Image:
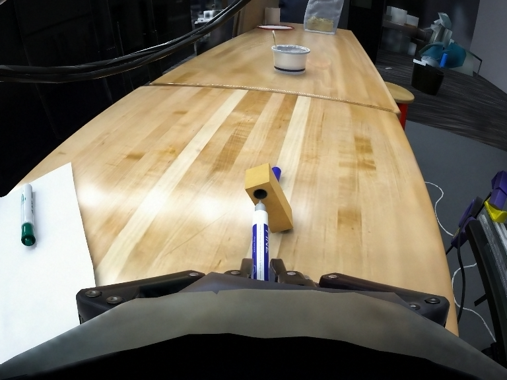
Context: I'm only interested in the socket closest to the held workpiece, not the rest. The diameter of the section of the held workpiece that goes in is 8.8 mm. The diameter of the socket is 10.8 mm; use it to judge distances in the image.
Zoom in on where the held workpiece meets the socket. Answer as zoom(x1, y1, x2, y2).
zoom(210, 140, 310, 240)
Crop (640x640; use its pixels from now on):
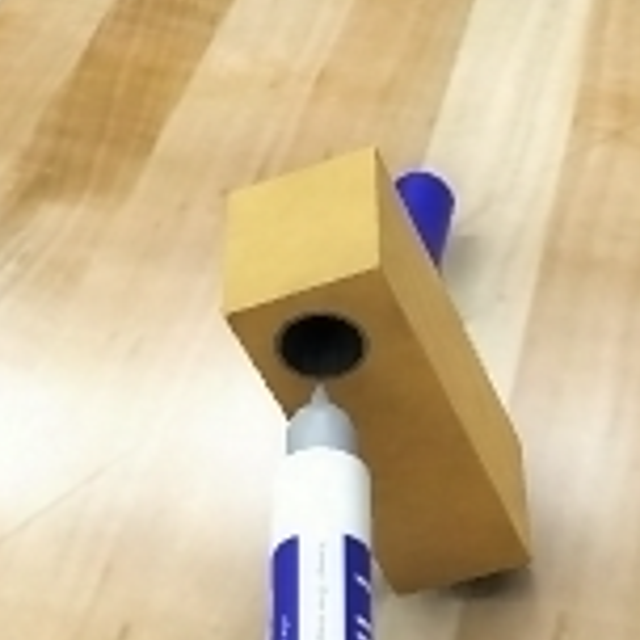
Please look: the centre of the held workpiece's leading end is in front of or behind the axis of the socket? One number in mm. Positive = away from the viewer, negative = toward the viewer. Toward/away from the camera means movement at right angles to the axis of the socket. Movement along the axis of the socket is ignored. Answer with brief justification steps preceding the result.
Leading end at [320, 386], socket at [321, 346]
Gap along the axis ≈ 3.8 mm
Pushed straight in, it lands at [320, 365]
Its miss has a component of 19.3 px away from the viewer
Scale that way ≈ 5.7 px/mm
Offset = 19.3 / 5.7 = 3.4 mm
Answer: 3.4
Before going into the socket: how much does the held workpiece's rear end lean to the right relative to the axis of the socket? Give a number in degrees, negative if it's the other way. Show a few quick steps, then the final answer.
Leading end at [320, 386]
30 mm back along its center line: [321, 581]
If it were straight, that would be at [318, 570]
The difference has a component of 3.5 px to the right
At about 8.75 px/mm, that's 3.5 / 8.75 = 0.4 mm
Its rear end leans asin(0.4 / 30) = 1° that way, so its leading end points to the left
Answer: 1
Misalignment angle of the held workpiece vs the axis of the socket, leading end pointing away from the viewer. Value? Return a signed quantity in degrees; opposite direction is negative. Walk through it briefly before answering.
If it were straight, the held workpiece would be seen about 44° from end-on
It's seen about 48° from end-on
Its rear end leans 48 - 44 = 4° away from the viewer, so its leading end points toward the viewer
Answer: -4
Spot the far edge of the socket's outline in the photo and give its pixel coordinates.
[321, 377]
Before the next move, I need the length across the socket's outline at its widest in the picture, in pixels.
84
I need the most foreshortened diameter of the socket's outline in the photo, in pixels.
61
